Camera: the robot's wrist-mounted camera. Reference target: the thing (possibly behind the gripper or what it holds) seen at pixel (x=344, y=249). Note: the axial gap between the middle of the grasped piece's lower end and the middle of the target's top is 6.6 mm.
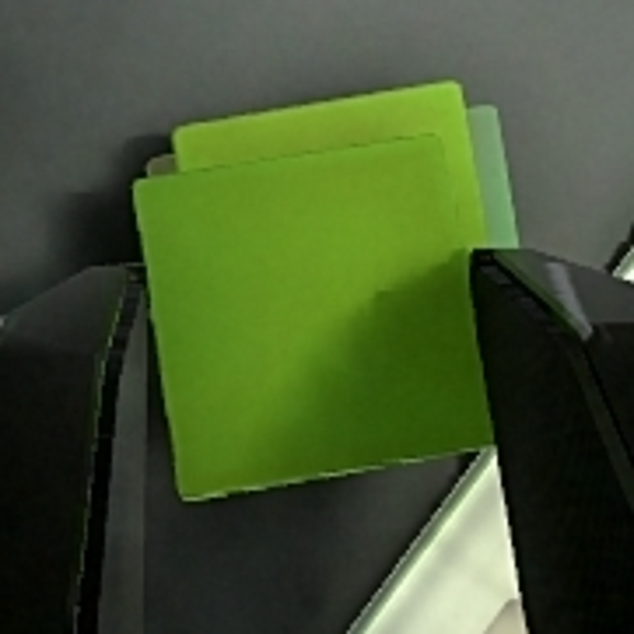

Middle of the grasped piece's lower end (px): [313, 315]
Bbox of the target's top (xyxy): [170, 77, 514, 428]
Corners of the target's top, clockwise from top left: [170, 126], [460, 77], [514, 368], [225, 428]
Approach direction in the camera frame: [-0.15, 0.04, 0.99]
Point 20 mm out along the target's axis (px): [400, 251]
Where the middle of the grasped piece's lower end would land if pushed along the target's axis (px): [299, 311]
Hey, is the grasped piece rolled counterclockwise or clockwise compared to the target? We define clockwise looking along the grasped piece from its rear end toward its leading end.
Clockwise
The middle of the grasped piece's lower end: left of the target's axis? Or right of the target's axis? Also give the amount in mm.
Left, 4.1 mm
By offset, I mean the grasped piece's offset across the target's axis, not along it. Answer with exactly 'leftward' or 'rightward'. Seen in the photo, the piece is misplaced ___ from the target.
leftward
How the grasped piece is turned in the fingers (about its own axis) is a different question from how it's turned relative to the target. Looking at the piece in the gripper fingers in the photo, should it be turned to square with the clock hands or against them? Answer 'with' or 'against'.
with
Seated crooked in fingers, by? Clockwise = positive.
-9°
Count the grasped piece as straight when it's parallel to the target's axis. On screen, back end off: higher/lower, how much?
Higher, 16°
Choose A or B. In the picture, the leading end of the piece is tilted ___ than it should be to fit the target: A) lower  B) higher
A
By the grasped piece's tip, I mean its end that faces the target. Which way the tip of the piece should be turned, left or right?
It should be turned to the left.
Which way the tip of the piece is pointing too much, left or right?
It points too much to the right.
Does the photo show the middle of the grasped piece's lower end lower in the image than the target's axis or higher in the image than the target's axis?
Lower
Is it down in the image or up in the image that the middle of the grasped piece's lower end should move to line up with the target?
Up
